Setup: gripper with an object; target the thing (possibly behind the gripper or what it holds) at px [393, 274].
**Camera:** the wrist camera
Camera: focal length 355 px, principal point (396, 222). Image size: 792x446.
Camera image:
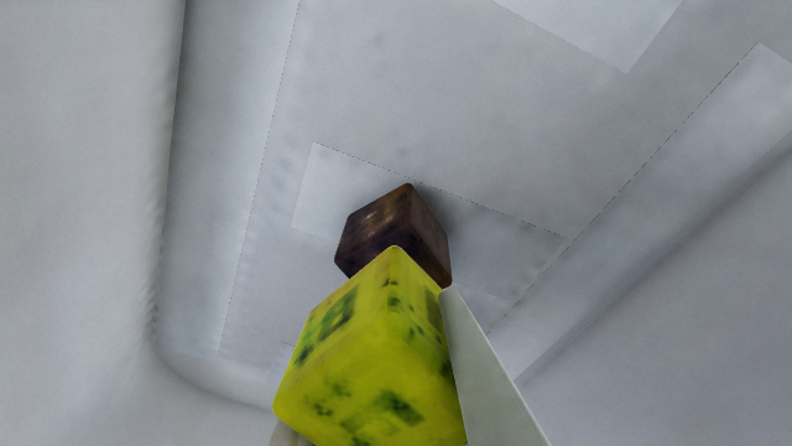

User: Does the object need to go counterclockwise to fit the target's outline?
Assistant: No
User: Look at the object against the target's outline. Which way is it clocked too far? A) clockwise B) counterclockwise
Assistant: B
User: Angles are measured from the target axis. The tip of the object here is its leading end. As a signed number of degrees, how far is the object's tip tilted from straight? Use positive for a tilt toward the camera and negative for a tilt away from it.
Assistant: -11°
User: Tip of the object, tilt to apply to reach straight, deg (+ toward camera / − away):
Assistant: 11°
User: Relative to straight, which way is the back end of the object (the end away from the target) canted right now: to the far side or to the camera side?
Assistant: Camera side
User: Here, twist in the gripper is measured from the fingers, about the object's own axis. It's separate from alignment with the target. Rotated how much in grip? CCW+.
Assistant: +12°
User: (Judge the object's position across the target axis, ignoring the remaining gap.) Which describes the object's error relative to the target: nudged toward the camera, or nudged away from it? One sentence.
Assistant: It's nudged toward the camera.
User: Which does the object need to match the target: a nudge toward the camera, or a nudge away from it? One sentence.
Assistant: It needs a nudge away from the camera.
